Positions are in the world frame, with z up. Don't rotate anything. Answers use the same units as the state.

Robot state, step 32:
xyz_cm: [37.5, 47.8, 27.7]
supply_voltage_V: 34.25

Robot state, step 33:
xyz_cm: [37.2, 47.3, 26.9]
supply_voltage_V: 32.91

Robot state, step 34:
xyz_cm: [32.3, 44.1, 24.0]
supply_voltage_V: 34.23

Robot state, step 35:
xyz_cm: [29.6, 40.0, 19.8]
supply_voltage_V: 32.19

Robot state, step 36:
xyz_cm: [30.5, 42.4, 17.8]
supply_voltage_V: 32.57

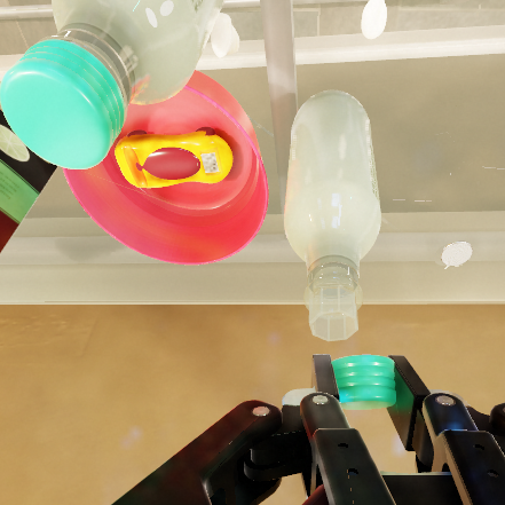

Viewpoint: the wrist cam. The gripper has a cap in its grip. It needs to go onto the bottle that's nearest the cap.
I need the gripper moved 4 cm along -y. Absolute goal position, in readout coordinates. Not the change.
[30.5, 38.4, 17.8]
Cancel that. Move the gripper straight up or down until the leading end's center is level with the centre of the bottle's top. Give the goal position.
[30.5, 42.4, 16.3]
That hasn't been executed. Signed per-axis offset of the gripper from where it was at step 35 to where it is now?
[0.9, 2.4, -2.0]
